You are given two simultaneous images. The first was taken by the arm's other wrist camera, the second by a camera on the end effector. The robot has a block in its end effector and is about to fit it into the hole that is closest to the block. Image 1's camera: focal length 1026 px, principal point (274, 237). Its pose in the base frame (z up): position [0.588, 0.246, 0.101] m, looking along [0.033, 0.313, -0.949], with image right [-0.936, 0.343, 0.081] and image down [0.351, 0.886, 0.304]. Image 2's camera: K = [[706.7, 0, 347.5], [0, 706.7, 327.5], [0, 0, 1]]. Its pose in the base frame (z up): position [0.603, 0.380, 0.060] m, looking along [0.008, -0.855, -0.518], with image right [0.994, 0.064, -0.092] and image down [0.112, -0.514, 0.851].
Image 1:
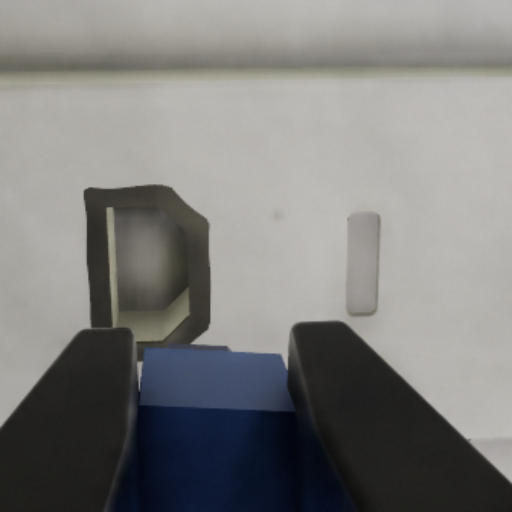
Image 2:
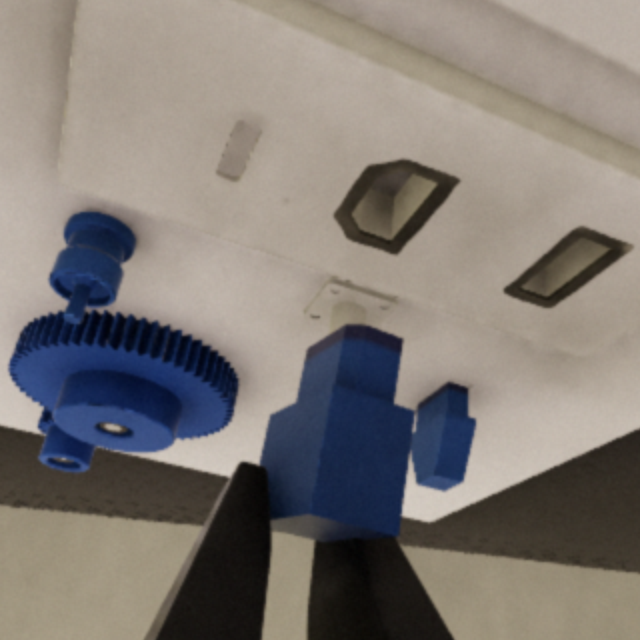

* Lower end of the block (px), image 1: (202, 426)
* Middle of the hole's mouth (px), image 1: (148, 276)
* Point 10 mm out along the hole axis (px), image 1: (145, 305)
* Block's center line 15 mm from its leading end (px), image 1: (207, 487)
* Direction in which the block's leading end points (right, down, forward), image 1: [-0.09, -0.16, 0.98]
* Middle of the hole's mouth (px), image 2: (389, 206)
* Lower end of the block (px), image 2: (349, 345)
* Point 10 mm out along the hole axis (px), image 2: (385, 252)
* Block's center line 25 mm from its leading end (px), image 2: (318, 522)
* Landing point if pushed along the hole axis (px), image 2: (367, 179)
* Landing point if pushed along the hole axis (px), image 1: (199, 306)

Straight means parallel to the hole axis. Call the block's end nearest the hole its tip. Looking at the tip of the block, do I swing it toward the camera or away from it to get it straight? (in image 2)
Away

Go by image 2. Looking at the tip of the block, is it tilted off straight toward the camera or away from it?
Toward

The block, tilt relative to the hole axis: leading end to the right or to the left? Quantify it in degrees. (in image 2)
Right, 4°

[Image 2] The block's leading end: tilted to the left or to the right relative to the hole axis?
Right

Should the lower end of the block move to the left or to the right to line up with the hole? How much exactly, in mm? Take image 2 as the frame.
Right, 4.2 mm

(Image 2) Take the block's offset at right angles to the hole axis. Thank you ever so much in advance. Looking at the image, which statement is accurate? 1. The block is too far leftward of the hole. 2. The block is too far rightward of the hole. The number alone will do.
1

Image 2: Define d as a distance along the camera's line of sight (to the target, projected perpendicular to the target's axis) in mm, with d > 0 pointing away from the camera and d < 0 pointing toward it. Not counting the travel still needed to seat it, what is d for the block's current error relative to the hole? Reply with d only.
-6.3

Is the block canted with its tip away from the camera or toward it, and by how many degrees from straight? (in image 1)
Tip away from the camera, 9°

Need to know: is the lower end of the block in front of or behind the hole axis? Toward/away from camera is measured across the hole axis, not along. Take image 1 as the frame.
Behind
